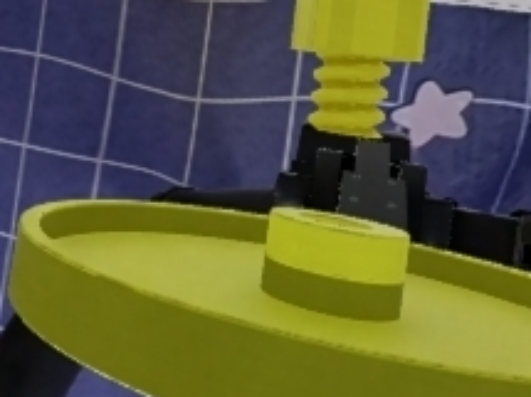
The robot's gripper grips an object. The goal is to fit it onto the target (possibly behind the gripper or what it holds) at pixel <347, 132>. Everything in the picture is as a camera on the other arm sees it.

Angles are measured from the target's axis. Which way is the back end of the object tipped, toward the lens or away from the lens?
Toward the lens
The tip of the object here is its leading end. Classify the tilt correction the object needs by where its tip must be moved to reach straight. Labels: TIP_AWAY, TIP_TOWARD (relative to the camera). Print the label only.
TIP_TOWARD
